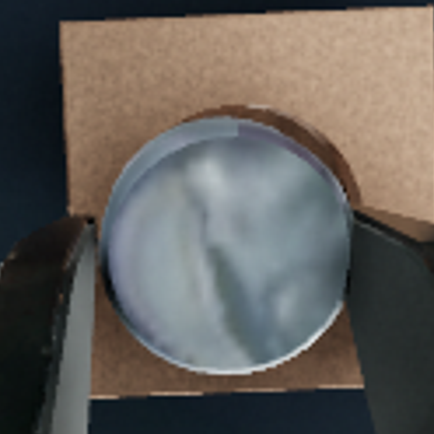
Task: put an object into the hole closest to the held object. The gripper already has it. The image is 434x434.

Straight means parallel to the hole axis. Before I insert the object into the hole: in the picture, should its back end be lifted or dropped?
Lifted
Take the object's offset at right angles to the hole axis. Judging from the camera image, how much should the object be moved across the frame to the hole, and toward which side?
4 mm toward the right
